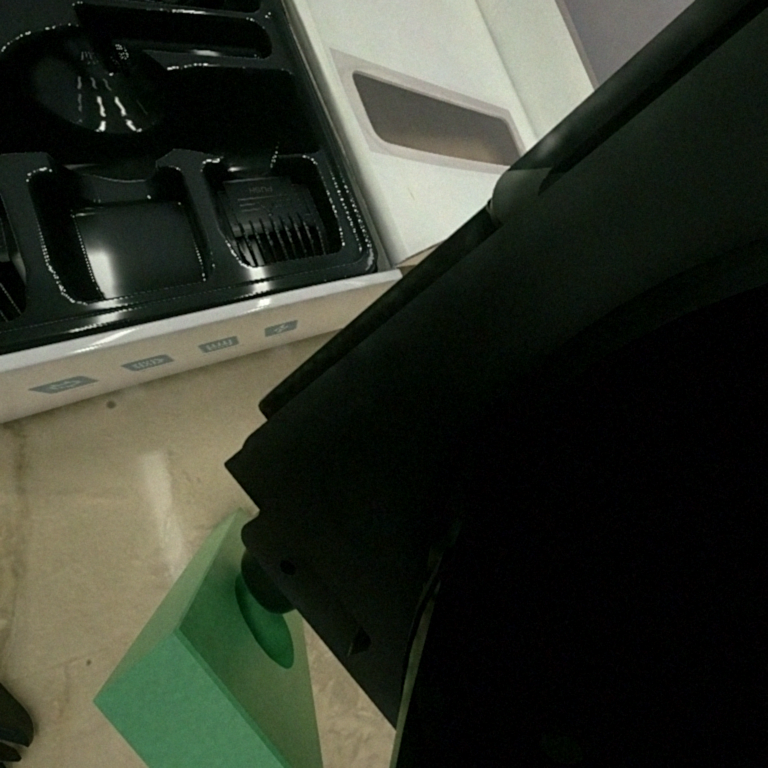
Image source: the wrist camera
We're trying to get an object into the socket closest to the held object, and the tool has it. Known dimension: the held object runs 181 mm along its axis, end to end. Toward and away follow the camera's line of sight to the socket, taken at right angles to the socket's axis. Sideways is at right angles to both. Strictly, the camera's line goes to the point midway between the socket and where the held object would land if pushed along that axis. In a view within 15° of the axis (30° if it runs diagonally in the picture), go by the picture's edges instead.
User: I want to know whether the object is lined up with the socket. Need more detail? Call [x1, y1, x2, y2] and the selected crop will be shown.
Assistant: [110, 488, 390, 768]
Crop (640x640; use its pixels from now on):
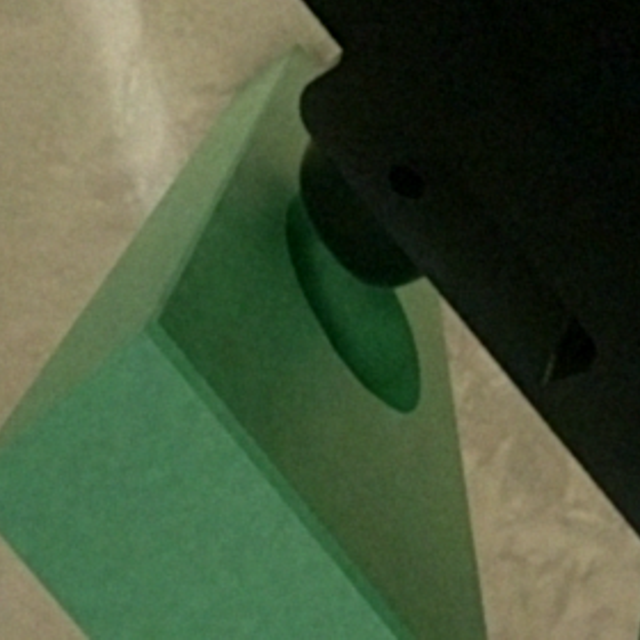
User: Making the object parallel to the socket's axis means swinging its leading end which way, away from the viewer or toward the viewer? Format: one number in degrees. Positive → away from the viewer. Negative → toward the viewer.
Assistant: -5.1
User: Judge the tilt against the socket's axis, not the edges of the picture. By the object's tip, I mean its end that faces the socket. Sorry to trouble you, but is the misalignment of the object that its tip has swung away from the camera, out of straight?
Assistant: Yes
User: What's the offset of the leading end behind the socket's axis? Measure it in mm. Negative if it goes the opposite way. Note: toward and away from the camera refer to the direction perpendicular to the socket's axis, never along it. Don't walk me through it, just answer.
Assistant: 0.7
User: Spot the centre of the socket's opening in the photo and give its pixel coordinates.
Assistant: (354, 291)
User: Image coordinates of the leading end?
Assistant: (334, 225)
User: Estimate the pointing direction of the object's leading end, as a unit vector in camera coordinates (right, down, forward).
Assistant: [-0.76, 0.59, -0.28]
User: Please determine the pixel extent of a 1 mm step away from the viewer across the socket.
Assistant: 2.4
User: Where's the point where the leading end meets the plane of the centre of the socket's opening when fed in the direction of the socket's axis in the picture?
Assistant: (322, 236)
